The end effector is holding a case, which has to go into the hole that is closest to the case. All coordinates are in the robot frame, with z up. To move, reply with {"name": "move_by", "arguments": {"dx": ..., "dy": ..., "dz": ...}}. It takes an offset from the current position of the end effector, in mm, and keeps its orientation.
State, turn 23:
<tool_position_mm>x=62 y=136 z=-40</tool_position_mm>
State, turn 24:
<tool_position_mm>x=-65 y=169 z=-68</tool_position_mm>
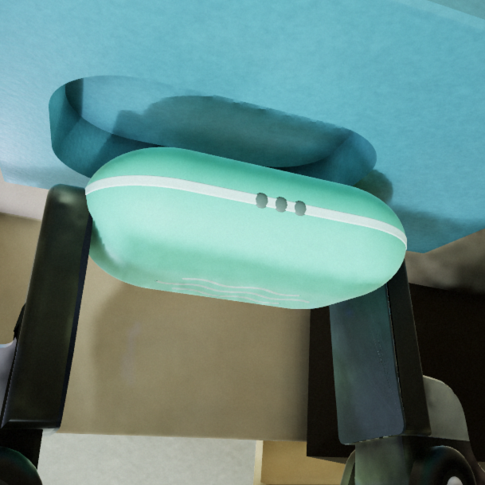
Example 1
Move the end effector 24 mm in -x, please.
{"name": "move_by", "arguments": {"dx": -24, "dy": 0, "dz": 0}}
